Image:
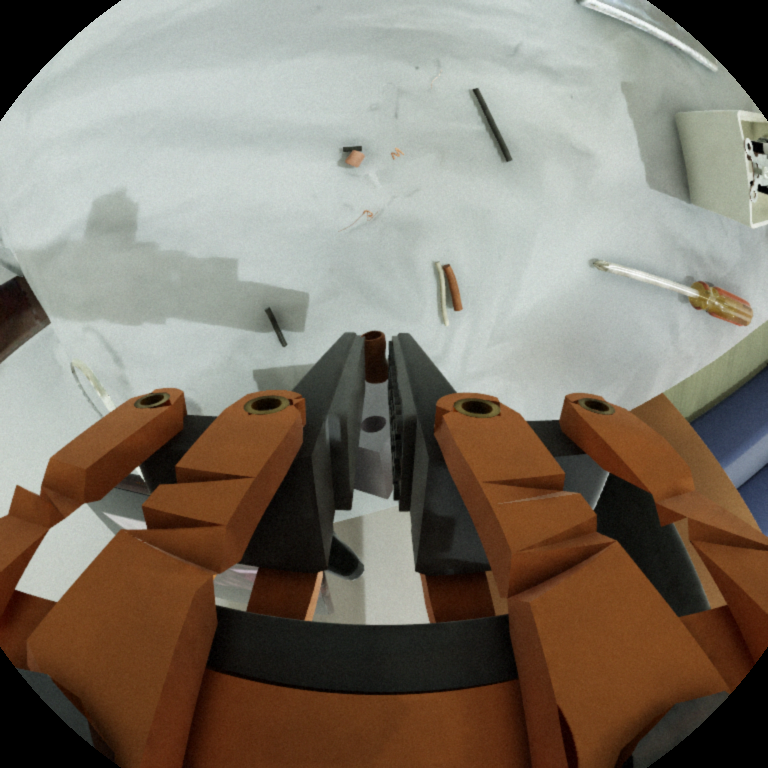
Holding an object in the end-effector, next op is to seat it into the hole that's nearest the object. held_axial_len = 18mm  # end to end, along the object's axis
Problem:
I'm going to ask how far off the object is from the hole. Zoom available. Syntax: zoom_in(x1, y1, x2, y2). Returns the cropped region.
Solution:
zoom_in(310, 310, 480, 480)
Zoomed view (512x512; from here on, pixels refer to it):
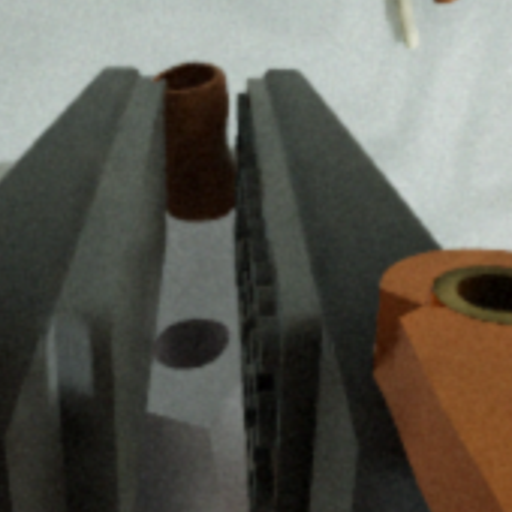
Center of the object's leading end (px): [204, 207]
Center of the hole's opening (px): [191, 343]
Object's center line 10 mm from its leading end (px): [195, 135]
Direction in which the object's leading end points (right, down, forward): [0.09, 0.81, 0.58]
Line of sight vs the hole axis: 48°
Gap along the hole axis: 24.9 mm
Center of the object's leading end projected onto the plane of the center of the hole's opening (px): [226, 360]
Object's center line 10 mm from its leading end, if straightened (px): [194, 134]

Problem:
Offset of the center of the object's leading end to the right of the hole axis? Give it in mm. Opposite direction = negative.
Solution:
4.4

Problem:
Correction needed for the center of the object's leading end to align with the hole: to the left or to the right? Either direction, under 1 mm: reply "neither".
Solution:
Left

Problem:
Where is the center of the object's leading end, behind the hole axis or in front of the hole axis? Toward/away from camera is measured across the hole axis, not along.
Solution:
In front

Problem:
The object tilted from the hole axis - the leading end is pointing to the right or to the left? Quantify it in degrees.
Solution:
Left, 1°
